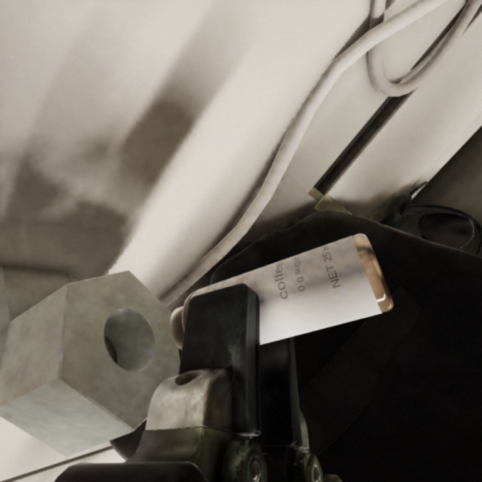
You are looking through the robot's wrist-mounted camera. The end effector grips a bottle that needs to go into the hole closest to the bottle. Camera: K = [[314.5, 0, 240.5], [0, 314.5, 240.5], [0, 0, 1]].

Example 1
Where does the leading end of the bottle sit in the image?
(183, 329)
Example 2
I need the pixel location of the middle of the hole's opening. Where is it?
(131, 338)
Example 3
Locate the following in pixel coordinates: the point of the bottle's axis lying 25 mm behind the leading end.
(244, 310)
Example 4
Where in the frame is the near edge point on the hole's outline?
(107, 350)
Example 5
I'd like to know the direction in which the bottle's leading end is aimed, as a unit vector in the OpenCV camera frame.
[-0.88, 0.34, 0.33]
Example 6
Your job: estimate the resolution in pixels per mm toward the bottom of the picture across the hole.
2.6
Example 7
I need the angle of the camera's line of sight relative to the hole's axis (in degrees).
46
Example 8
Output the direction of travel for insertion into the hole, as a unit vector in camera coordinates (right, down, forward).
[-0.82, 0.47, 0.33]
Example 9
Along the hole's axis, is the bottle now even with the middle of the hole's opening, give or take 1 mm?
No
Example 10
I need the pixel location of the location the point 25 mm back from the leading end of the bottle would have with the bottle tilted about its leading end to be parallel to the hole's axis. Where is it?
(239, 301)
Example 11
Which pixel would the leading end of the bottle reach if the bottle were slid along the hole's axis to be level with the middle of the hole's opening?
(142, 349)
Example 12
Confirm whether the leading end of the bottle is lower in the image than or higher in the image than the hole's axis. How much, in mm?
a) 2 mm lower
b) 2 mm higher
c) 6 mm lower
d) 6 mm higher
c
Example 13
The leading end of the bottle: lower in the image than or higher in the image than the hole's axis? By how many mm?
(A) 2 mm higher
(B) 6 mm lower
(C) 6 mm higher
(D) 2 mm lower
B
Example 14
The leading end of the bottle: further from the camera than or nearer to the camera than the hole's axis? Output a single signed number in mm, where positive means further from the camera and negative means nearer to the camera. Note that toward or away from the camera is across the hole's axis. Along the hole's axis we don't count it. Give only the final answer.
3
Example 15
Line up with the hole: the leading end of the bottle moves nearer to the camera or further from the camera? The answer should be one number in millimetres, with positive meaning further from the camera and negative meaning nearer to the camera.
-3
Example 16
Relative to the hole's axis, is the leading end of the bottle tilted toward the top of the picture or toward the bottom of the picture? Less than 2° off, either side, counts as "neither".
Up
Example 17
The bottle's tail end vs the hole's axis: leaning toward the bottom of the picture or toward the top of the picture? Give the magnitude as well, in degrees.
8° down
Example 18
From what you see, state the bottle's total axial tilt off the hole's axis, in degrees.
8
